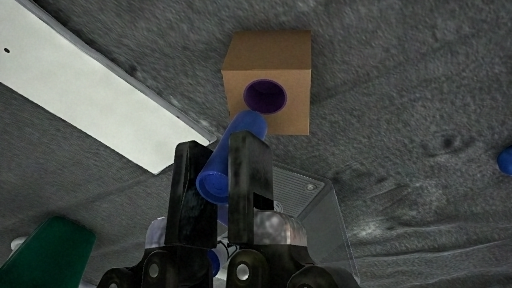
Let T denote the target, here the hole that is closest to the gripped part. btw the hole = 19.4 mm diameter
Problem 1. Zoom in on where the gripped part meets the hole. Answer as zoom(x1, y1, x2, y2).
zoom(140, 70, 340, 270)
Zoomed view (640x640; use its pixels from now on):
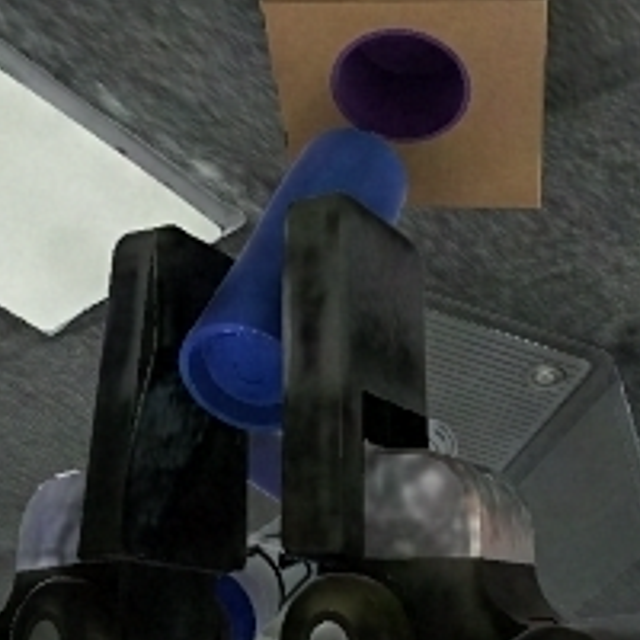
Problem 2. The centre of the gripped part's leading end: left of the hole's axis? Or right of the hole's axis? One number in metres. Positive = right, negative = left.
-0.0046
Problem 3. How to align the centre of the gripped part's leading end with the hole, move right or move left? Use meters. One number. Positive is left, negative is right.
-0.0046
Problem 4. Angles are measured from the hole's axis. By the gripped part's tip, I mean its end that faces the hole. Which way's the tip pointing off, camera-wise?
Away from the camera.
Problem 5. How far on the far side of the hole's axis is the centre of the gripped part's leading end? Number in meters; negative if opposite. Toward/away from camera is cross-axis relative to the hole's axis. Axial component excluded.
+0.0069
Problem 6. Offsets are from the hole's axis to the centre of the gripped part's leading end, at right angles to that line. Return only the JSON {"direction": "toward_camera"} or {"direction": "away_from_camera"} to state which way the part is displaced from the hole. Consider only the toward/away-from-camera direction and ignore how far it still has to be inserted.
{"direction": "away_from_camera"}
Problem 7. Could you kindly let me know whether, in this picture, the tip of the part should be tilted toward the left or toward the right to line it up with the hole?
The tip should be tilted toward the left.
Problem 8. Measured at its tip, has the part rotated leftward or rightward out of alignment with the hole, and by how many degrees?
Rightward, 9°
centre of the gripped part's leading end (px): (352, 178)
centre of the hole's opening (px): (400, 88)
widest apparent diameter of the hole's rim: 128 px
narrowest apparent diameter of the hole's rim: 103 px
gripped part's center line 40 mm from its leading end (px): (258, 353)
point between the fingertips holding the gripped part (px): (272, 250)
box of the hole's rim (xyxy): [336, 34, 464, 138]
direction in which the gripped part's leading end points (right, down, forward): [0.26, -0.55, 0.80]
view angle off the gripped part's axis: 35°
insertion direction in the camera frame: [0.12, -0.71, 0.70]
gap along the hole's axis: 0.0141 m
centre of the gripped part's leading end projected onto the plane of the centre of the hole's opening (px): (364, 118)
